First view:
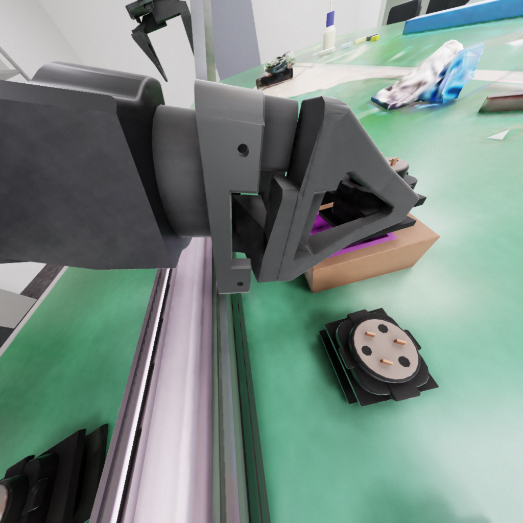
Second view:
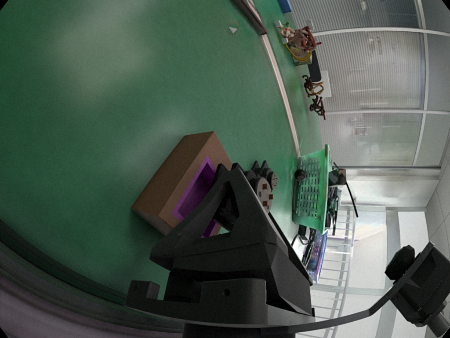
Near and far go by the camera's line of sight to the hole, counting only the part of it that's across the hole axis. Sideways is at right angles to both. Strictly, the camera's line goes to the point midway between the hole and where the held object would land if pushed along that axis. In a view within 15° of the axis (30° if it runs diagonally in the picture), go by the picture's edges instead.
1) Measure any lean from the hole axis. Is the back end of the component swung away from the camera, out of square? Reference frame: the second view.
No
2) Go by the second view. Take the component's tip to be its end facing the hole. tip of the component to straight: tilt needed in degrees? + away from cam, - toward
-3°
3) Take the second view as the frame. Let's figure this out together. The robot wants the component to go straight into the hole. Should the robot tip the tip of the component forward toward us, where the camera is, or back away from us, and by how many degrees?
Forward toward us, 3 degrees.
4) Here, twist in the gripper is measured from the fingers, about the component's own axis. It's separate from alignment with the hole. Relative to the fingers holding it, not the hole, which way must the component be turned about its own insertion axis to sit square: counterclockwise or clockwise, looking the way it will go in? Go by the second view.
Clockwise
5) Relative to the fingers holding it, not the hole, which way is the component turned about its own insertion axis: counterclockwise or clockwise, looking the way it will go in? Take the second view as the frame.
Counterclockwise
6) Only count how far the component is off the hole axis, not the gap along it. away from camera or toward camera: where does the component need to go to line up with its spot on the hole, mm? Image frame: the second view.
toward camera, 11 mm
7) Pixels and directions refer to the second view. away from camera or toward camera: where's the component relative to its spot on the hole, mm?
away from camera, 11 mm
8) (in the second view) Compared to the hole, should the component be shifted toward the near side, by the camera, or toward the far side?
Toward the near side, 11 mm.
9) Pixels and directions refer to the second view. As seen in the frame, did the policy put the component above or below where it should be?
Above
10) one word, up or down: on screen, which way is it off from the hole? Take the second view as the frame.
up
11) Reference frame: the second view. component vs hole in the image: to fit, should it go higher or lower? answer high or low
low
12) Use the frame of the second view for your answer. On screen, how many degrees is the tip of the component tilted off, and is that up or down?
9°, down
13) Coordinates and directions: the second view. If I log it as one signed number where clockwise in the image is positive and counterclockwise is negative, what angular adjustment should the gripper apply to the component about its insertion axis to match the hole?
6°
